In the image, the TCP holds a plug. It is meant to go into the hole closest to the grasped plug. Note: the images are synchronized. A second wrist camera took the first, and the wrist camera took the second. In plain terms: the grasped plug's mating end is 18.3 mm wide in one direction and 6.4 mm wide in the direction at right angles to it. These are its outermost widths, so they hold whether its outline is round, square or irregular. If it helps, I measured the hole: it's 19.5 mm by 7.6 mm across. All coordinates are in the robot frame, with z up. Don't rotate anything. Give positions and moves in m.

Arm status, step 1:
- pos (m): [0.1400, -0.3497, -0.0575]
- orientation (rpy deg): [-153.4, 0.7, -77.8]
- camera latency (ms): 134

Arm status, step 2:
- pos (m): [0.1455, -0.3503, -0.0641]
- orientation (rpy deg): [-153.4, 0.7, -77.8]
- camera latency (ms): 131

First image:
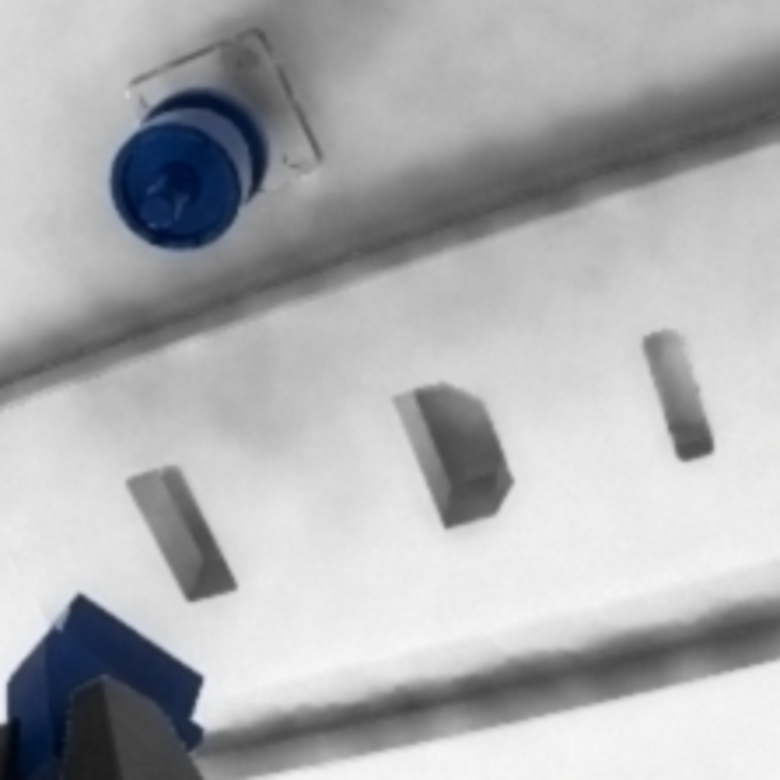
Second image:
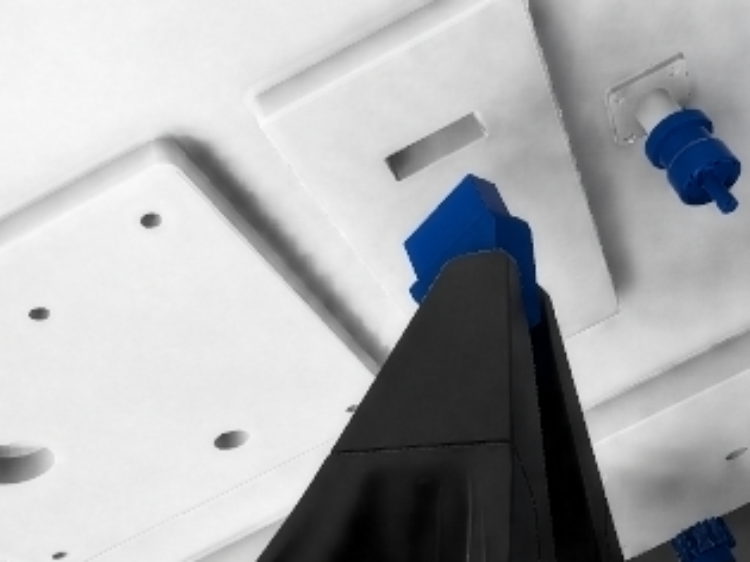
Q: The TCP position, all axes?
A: [0.1455, -0.3503, -0.0641]
